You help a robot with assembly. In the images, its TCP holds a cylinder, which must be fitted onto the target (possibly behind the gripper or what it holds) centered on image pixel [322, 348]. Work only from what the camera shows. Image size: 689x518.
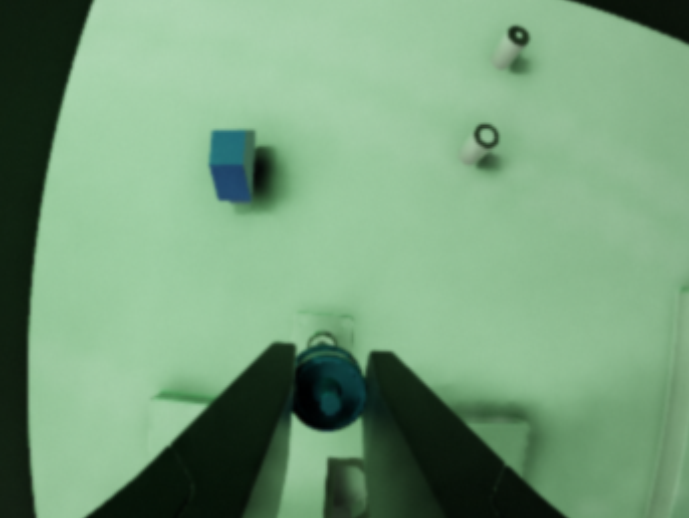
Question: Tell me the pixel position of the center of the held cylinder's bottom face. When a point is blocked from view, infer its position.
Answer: (325, 379)

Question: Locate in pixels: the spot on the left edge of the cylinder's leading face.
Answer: (288, 379)

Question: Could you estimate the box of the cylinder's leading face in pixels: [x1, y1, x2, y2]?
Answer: [288, 343, 361, 414]

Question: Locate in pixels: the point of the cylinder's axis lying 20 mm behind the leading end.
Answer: (329, 400)

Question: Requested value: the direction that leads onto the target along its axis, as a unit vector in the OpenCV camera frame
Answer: [-0.09, 0.02, 1.00]

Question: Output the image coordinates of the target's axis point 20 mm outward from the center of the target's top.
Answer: (322, 356)

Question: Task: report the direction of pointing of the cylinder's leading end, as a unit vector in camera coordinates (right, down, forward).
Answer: [-0.12, 0.01, 0.99]

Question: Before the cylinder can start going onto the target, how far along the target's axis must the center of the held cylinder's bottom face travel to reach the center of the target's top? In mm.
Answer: Unclear from nearly end-on: probably 28 to 42 mm. A side view would settle it.

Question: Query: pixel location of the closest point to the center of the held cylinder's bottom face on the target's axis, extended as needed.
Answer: (322, 363)

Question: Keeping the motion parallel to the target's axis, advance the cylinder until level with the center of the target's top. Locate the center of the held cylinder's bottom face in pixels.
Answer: (324, 360)

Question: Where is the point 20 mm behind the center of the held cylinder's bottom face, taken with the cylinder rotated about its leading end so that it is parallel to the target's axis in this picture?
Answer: (326, 399)

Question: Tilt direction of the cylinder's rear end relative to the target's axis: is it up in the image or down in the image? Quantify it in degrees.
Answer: Down, 1 degree

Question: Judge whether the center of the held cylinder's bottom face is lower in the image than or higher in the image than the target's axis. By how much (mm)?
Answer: Lower, 3 mm
